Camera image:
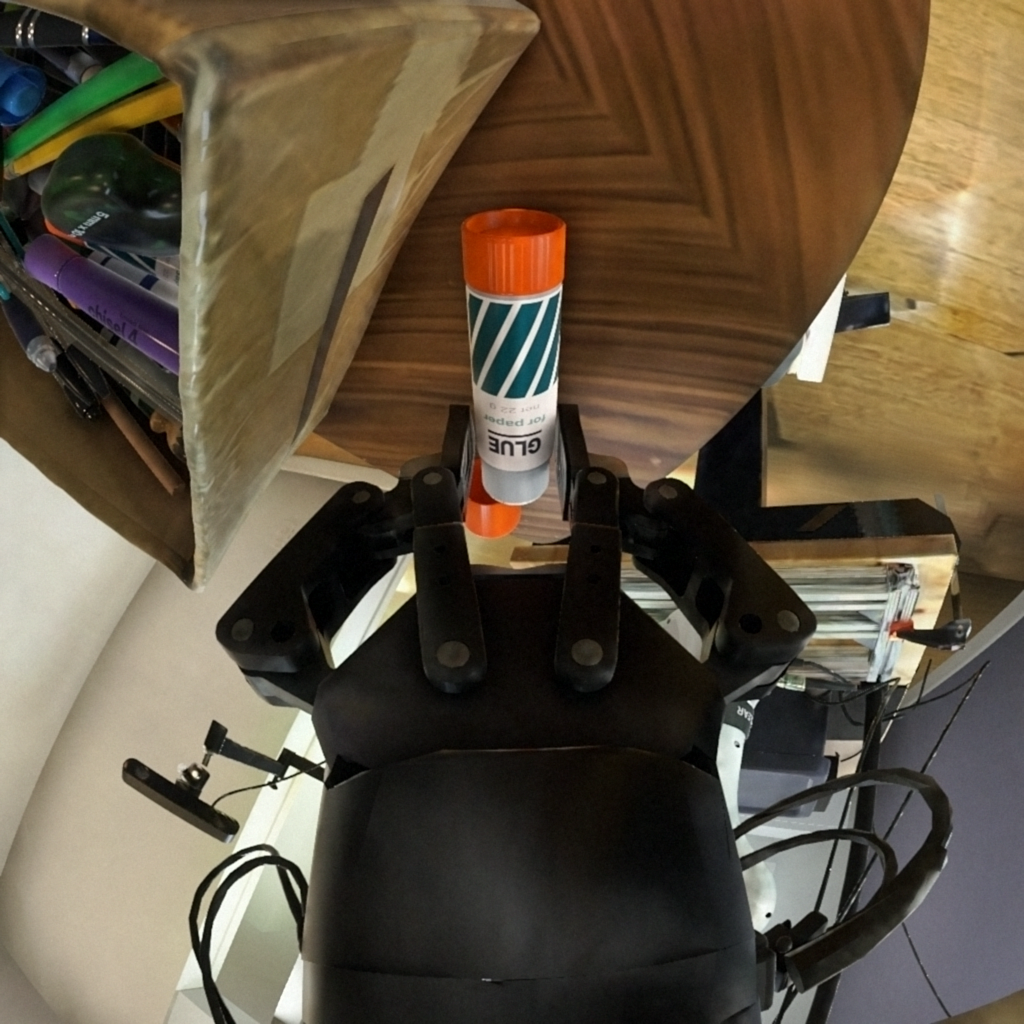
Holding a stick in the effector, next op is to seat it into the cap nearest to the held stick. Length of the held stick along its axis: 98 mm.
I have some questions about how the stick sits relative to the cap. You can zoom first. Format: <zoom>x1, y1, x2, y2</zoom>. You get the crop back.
<zoom>250, 190, 710, 650</zoom>
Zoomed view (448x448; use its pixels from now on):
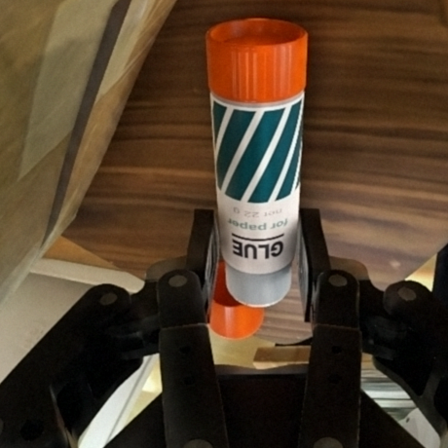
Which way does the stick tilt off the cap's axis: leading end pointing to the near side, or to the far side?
near side
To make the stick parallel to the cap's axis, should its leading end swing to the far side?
yes
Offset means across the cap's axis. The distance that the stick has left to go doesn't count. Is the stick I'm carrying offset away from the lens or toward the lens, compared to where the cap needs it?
It's offset toward the lens.
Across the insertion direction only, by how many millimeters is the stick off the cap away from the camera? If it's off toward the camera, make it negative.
-17.2 mm
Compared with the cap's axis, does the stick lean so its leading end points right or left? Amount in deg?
0.6° right
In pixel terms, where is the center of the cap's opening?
(233, 282)
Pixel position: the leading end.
(258, 287)
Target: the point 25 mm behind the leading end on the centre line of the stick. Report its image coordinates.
(258, 236)
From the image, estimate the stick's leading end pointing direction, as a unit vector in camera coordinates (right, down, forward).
[0.01, 0.67, 0.75]
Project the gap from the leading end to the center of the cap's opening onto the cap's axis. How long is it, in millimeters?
17.2 mm
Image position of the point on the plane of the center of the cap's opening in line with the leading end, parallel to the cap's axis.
(258, 313)
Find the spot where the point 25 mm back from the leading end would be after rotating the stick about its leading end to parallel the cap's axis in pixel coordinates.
(259, 241)
